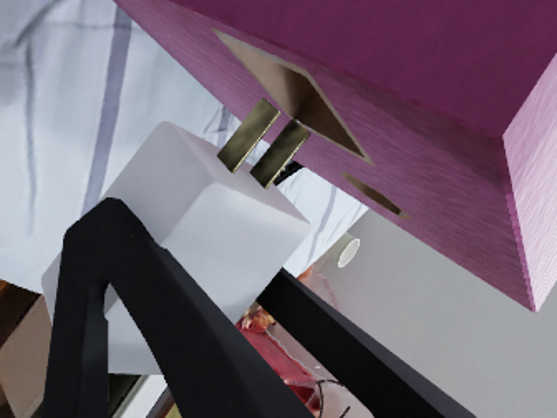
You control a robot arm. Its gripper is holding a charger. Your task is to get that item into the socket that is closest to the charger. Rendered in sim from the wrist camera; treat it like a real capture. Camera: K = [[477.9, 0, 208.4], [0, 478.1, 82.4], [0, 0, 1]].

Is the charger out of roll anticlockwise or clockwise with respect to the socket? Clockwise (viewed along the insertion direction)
anticlockwise

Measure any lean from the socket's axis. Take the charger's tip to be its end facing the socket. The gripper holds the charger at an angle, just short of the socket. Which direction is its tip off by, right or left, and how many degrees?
Right, 2 degrees

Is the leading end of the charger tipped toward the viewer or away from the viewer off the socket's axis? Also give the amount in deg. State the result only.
12° toward

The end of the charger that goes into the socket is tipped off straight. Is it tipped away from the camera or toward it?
toward

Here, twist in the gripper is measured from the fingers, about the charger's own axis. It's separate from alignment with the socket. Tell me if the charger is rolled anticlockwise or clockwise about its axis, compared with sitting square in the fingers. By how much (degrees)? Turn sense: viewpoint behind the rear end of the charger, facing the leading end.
14° anticlockwise
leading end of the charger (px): [287, 115]
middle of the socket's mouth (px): [297, 101]
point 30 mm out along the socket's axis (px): [220, 208]
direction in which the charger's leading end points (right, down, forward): [0.61, -0.79, -0.09]
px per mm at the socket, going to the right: 4.4
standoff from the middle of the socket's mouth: 4.5 mm
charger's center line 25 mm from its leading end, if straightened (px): [220, 207]
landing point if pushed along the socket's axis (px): [299, 99]
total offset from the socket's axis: 2.5 mm
